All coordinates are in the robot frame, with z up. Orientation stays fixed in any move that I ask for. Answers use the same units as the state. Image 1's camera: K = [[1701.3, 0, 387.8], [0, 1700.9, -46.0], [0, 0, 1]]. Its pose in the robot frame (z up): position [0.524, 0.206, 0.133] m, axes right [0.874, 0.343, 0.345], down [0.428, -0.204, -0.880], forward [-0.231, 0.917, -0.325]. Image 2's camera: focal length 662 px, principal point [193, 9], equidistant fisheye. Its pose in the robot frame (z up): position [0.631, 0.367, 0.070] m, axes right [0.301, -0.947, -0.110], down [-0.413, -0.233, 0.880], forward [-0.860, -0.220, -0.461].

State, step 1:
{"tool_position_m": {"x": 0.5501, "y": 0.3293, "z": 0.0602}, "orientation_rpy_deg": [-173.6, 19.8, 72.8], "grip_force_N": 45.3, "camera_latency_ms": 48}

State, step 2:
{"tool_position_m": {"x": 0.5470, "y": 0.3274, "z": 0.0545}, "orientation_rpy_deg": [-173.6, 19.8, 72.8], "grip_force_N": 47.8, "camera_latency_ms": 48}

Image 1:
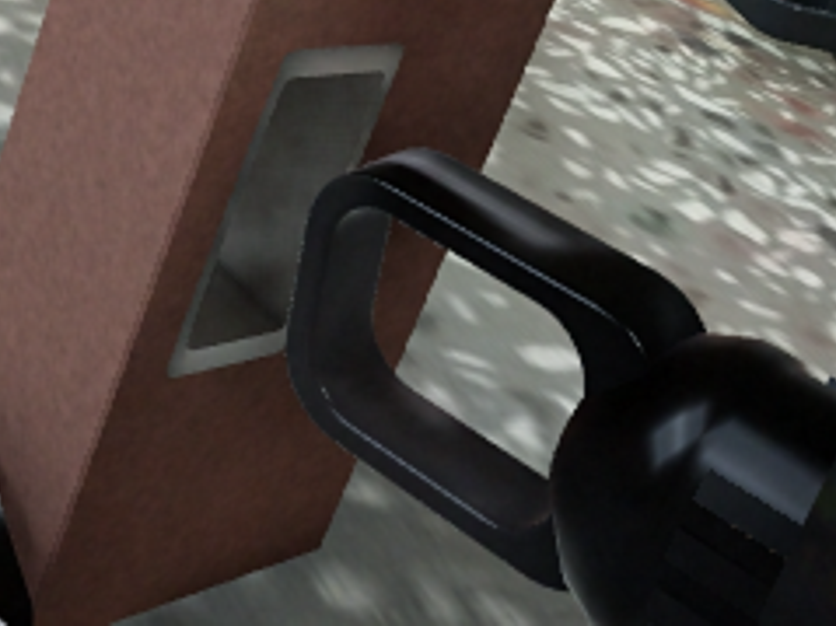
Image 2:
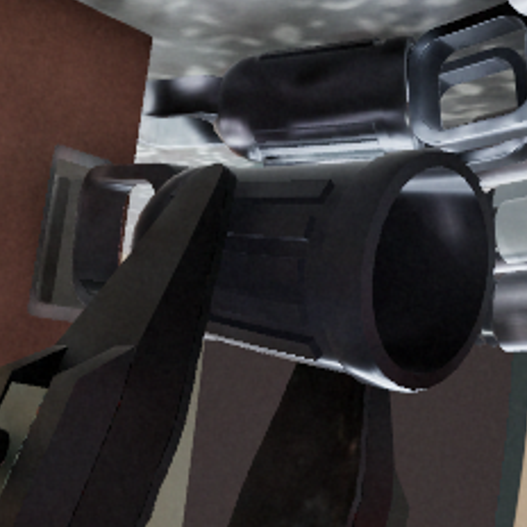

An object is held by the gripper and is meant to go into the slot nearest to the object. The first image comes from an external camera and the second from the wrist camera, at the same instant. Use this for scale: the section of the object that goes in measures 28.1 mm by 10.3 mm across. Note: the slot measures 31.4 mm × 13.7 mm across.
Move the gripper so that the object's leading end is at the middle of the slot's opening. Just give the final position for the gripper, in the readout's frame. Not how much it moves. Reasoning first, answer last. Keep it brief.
Now at {"x": 0.5470, "y": 0.3274, "z": 0.0545}
Move by {"x": -0.0067, "y": 0.0036, "z": 0.0003}
x: 0.5470 - 0.0067 = 0.5403
y: 0.3274 + 0.0036 = 0.3310
z: 0.0545 + 0.0003 = 0.0548
So: {"x": 0.5403, "y": 0.3310, "z": 0.0548}
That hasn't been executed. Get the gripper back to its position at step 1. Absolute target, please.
{"x": 0.5501, "y": 0.3293, "z": 0.0602}
